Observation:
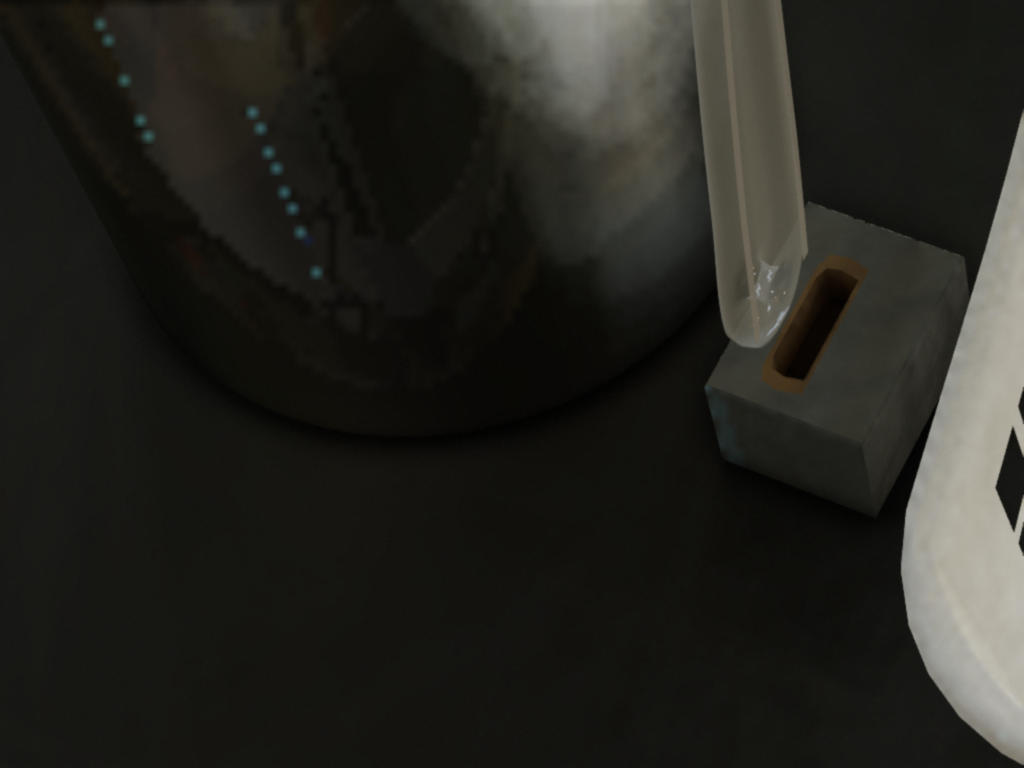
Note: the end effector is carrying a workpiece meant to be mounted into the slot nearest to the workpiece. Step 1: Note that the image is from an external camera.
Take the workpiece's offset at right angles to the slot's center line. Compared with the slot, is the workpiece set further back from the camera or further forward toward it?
Further forward
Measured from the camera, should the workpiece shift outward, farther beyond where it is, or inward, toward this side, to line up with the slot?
Outward
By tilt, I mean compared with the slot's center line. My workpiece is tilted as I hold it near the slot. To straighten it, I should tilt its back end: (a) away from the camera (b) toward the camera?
b
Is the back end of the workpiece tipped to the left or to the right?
right
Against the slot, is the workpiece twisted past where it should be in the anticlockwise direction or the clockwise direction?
anticlockwise
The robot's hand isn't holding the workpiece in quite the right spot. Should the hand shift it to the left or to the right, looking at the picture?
It should shift it to the right.
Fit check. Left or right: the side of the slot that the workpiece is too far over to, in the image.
Left
